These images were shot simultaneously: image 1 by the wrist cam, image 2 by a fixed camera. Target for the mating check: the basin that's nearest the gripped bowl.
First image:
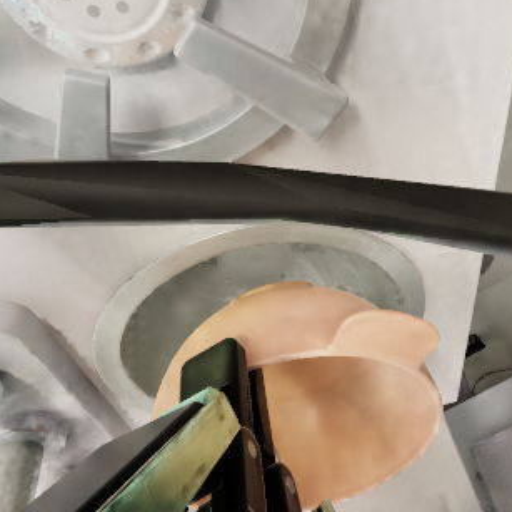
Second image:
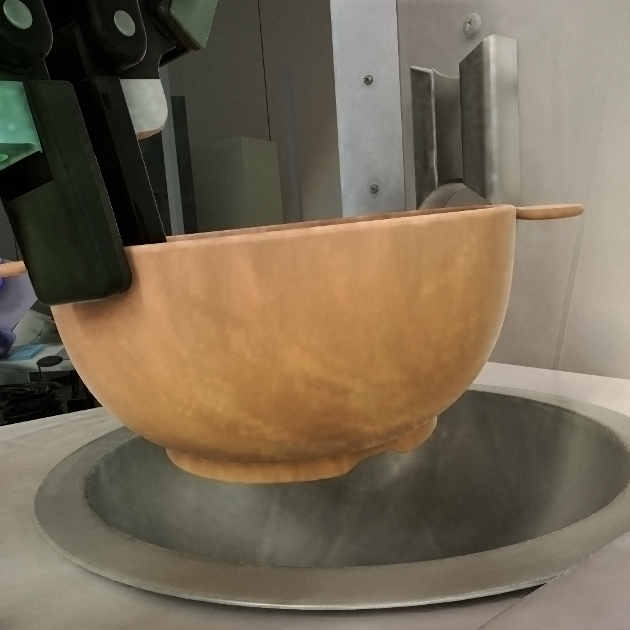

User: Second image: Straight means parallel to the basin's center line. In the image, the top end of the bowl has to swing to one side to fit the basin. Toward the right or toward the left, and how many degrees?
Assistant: Toward the right, 3°

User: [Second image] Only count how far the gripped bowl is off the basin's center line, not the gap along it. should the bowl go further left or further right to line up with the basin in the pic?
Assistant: further right

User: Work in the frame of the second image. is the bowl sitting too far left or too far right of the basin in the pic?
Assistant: too far left

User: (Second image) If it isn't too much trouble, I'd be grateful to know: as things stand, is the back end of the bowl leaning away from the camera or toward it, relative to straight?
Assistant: Toward

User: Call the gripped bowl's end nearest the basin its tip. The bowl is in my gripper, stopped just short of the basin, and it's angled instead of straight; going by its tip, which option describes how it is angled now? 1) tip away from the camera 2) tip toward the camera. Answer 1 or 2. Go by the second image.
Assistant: 1
